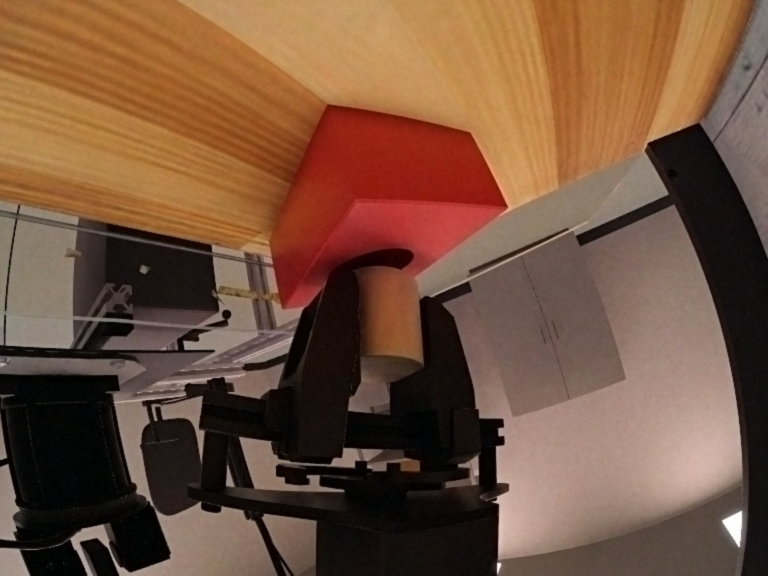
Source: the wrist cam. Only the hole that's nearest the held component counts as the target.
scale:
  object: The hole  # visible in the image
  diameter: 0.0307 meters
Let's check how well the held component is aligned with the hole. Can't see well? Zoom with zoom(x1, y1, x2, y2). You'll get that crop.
zoom(280, 170, 500, 390)
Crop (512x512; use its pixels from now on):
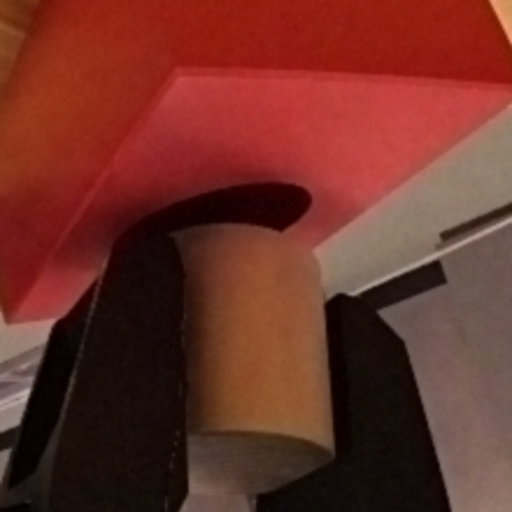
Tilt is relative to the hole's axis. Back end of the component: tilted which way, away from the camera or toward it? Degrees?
Toward the camera, 17°
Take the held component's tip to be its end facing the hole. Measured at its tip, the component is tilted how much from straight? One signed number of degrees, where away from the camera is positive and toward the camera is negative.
+17°
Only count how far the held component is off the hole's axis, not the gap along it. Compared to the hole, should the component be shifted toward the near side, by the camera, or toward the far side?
Toward the near side, 2 mm.
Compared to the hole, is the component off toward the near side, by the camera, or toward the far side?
Toward the far side, 2 mm.
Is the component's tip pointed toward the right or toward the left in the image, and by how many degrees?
Toward the right, 14°
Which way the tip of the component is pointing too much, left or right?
It points too much to the right.
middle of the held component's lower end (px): (225, 275)
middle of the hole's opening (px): (212, 229)
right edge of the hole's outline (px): (311, 200)
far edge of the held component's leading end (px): (232, 320)
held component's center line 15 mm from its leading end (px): (226, 368)
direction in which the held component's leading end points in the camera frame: [-0.02, -0.85, 0.52]
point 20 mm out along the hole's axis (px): (250, 358)
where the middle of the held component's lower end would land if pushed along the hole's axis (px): (213, 234)
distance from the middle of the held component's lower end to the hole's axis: 2 mm
